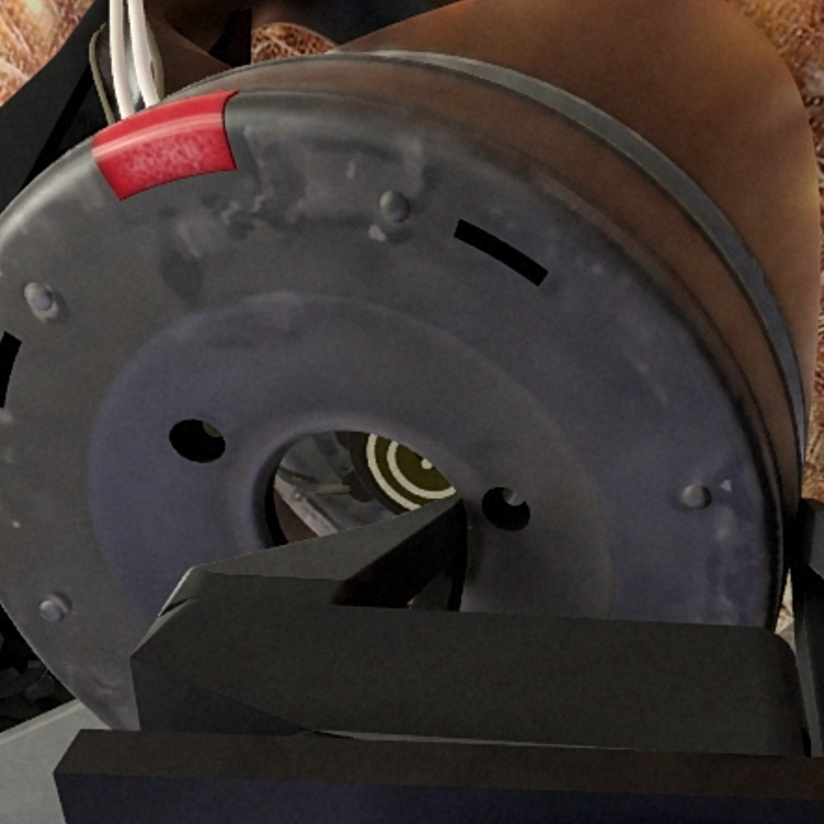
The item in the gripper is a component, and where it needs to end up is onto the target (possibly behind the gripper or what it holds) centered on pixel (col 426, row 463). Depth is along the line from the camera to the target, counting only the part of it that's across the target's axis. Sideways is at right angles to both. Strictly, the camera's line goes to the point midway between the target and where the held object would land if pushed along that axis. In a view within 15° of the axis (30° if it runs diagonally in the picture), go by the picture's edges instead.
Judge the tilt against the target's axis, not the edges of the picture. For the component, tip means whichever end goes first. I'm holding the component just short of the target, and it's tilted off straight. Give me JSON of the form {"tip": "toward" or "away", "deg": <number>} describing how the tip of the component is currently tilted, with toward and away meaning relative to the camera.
{"tip": "away", "deg": 6}
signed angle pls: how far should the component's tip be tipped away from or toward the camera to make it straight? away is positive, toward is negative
-6°
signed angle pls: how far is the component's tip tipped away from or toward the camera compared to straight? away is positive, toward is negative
+6°
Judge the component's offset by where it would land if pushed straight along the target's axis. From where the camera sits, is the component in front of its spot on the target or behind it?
in front
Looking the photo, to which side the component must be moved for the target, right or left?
Right
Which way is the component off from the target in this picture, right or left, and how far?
Left, 1.8 mm
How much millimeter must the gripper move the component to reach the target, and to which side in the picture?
1.8 mm to the right
